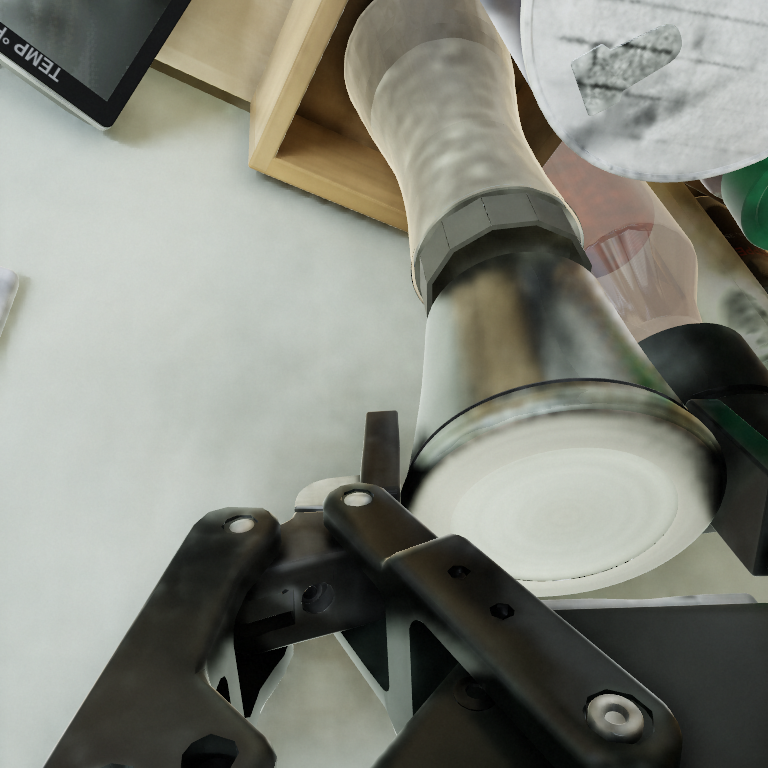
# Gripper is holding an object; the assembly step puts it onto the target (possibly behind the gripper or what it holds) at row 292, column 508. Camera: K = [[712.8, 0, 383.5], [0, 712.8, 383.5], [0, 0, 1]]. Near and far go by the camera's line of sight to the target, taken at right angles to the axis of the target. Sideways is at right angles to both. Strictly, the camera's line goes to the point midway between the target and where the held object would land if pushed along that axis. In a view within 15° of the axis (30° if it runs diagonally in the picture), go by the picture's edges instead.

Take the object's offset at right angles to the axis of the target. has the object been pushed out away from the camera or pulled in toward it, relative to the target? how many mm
pushed out away from the camera, 8.1 mm
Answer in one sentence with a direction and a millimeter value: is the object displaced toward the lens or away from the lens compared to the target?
It is displaced 8.1 mm away from the lens.
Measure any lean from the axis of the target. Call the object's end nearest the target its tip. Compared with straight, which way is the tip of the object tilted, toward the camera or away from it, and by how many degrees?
Away from the camera, 5°
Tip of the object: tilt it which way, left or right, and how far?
4° to the left
